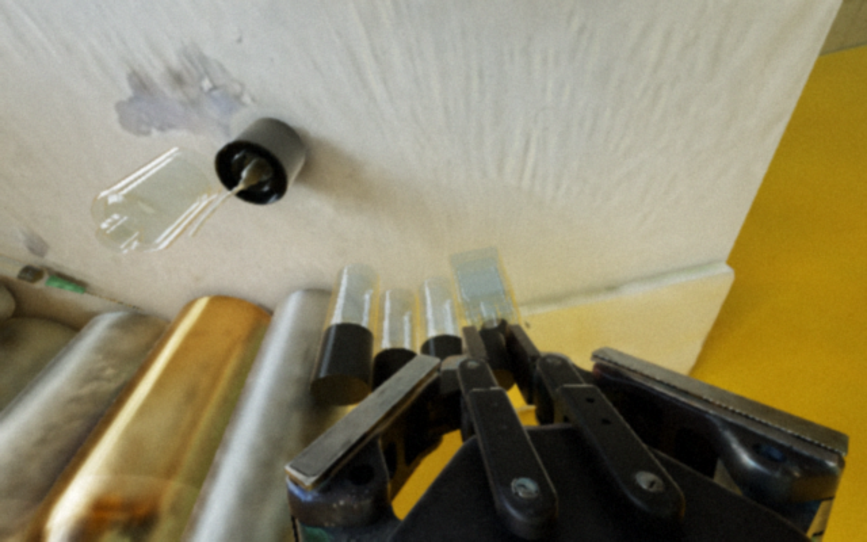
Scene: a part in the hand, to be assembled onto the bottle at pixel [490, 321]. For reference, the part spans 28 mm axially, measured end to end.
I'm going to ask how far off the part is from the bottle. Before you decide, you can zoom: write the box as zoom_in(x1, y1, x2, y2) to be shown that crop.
zoom_in(410, 270, 550, 410)
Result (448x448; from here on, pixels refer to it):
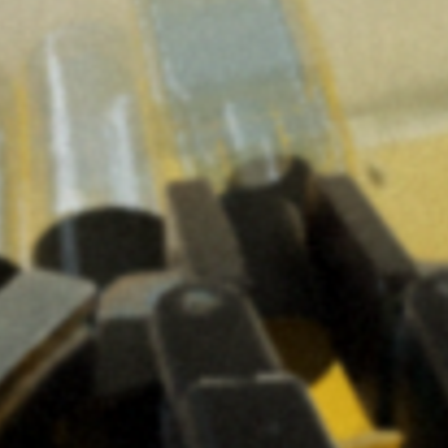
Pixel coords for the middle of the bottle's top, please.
(257, 165)
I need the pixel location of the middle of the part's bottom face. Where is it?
(242, 229)
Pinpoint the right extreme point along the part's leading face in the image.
(298, 216)
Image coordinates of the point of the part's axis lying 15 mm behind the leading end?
(259, 296)
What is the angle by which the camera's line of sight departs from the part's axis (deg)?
46
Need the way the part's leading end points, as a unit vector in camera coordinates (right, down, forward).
[-0.04, -0.53, 0.85]
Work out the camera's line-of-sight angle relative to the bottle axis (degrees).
50
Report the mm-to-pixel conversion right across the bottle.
5.4
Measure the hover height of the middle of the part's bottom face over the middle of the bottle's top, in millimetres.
18.0
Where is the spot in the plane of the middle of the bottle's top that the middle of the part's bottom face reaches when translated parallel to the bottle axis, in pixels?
(223, 151)
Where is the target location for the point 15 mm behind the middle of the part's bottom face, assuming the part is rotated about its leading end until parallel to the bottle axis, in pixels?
(260, 303)
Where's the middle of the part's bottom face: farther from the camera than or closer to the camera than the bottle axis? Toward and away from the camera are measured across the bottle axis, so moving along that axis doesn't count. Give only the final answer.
Closer
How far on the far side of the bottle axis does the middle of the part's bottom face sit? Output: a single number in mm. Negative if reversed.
-5.9
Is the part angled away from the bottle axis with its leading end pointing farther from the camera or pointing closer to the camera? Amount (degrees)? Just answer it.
7° farther
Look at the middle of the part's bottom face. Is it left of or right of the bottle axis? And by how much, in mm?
5.4 mm left
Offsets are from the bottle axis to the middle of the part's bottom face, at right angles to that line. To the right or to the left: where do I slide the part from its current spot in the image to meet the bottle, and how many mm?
To the right, 5.4 mm
